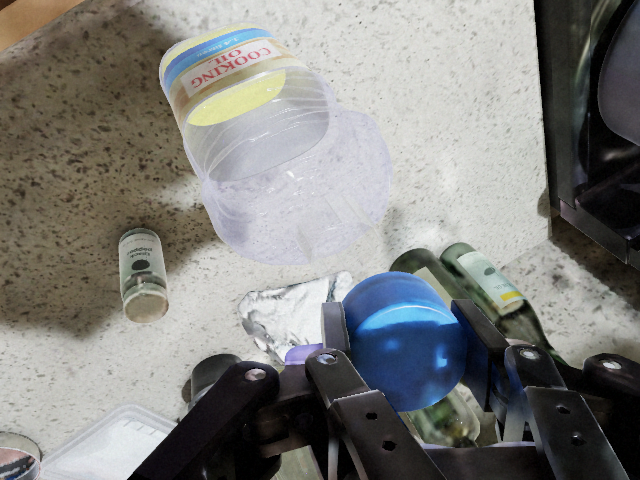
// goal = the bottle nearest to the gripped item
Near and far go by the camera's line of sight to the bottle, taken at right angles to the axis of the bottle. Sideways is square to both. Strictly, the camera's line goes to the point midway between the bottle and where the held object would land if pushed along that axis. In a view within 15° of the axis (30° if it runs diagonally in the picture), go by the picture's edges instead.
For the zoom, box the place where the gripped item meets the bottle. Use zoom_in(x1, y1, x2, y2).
zoom_in(190, 100, 500, 410)
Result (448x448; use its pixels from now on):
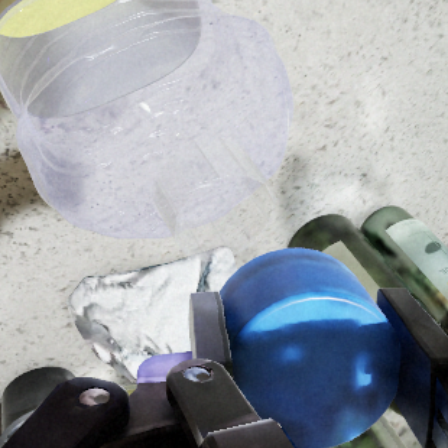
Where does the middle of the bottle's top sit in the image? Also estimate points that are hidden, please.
(226,219)
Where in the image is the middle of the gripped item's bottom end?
(288,319)
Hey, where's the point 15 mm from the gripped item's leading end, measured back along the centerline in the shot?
(301,349)
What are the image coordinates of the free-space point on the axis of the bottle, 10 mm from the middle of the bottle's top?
(239,238)
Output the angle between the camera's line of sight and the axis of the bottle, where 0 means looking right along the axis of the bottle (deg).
46
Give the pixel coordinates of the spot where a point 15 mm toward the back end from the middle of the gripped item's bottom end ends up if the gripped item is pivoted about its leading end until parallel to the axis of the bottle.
(316,362)
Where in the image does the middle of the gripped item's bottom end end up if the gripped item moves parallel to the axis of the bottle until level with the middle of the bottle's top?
(217,210)
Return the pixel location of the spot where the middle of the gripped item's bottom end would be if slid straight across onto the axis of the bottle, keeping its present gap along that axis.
(297,327)
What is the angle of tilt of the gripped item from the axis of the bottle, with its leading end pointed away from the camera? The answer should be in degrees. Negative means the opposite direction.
25
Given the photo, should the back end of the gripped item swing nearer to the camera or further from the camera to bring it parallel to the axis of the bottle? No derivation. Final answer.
Further
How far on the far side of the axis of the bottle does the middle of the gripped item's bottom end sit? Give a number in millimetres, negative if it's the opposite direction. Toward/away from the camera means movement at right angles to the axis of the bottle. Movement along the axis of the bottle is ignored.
-5.6
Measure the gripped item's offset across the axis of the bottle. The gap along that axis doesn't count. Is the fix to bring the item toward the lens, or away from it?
Away from the lens, 5.6 mm.
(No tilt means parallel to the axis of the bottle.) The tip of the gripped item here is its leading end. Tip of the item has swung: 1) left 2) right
2
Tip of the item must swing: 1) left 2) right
1
